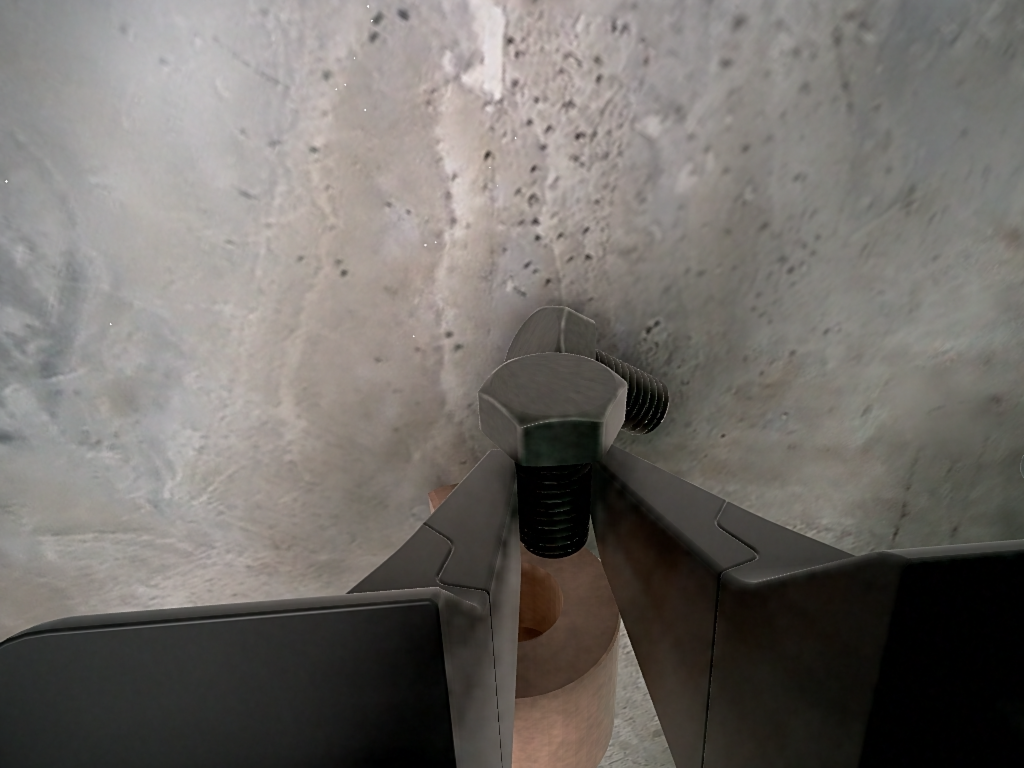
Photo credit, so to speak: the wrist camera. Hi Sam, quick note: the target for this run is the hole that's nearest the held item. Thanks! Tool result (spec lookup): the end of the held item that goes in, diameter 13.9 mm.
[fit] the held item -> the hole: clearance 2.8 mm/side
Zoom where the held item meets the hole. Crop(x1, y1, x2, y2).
crop(380, 348, 800, 768)
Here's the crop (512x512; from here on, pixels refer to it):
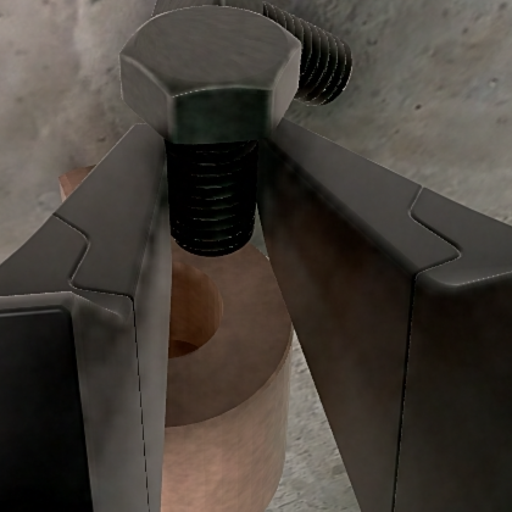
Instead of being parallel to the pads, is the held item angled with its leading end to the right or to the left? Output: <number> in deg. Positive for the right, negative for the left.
-0.2
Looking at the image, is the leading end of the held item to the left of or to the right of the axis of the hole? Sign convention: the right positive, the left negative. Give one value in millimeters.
8
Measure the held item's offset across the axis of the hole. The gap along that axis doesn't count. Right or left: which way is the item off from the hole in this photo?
It's off to the right.
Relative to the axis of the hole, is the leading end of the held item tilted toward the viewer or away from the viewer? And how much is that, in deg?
0.8° away
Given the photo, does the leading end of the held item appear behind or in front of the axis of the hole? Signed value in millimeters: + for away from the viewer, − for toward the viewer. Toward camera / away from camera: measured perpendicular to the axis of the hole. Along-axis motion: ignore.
3
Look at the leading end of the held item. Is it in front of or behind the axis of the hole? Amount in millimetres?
3 mm behind
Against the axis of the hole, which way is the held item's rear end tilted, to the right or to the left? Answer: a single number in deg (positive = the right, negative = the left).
0.8
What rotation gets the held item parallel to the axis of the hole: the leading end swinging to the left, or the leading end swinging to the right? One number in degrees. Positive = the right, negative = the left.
0.8
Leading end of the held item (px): (211, 228)
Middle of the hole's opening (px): (163, 306)
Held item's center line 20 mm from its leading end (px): (212, 124)
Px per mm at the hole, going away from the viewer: 5.0
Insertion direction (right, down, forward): [0.05, 0.87, 0.49]
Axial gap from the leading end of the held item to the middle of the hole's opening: 14 mm
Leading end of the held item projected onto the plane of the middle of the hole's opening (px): (212, 290)
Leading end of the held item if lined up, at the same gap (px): (158, 244)
